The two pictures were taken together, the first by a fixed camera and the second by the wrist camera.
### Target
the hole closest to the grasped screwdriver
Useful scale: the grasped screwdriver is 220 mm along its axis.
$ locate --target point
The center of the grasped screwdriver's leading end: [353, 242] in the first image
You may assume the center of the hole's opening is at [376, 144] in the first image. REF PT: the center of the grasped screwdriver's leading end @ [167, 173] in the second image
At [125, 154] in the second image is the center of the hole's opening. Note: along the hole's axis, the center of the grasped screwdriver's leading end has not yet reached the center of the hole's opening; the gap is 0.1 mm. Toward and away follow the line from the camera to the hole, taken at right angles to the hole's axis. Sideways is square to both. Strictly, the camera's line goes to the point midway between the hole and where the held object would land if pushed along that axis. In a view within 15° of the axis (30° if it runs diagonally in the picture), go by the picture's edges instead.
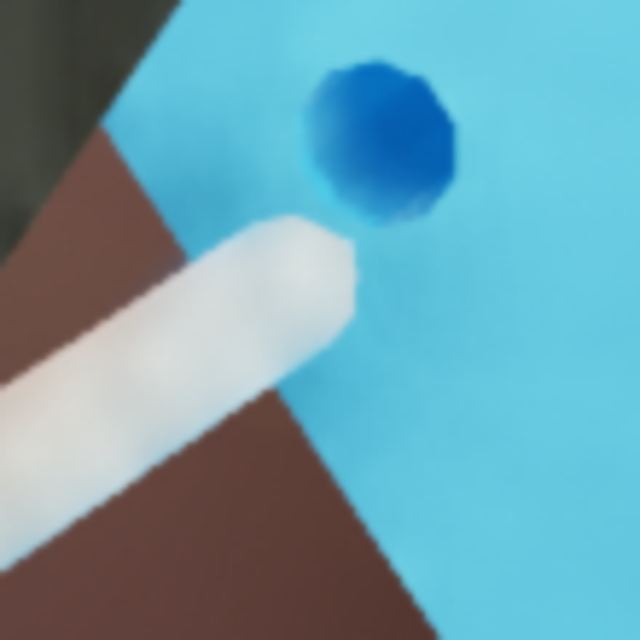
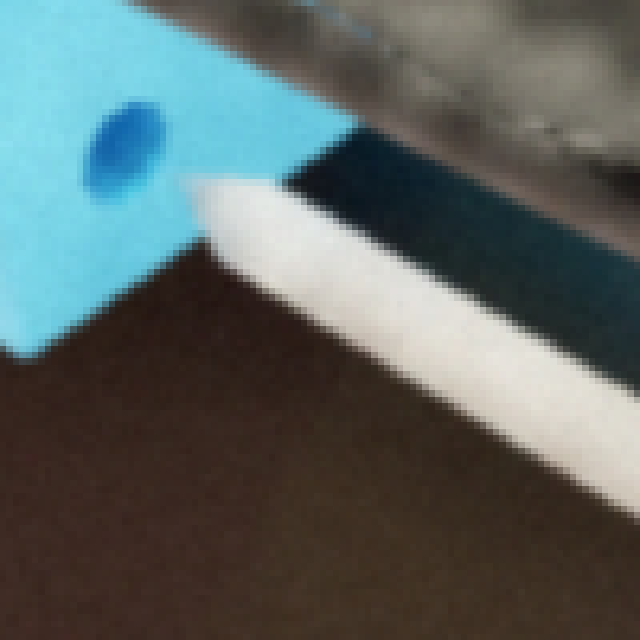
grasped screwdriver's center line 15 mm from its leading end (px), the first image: [195, 348]
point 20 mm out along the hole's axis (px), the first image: [169, 297]
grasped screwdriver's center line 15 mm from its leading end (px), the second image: [368, 296]
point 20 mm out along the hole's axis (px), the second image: [405, 319]
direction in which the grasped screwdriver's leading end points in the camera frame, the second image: [-0.76, -0.30, 0.57]
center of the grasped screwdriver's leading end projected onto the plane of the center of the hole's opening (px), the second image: [165, 171]
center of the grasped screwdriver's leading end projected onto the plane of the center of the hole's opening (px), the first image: [355, 241]

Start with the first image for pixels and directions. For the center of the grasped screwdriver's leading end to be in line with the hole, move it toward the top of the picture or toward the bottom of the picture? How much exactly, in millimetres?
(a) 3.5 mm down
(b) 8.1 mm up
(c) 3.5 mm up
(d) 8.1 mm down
c

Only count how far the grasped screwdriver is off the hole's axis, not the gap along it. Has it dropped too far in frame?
Yes

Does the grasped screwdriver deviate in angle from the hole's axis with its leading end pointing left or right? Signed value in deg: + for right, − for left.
+1

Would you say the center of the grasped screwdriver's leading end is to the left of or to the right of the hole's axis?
left

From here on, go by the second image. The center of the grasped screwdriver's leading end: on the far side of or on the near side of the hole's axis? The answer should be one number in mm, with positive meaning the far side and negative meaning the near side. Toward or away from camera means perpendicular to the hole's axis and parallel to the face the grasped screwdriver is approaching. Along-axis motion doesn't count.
+3.6

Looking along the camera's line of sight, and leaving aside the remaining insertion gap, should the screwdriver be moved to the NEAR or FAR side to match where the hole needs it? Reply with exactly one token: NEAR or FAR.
NEAR
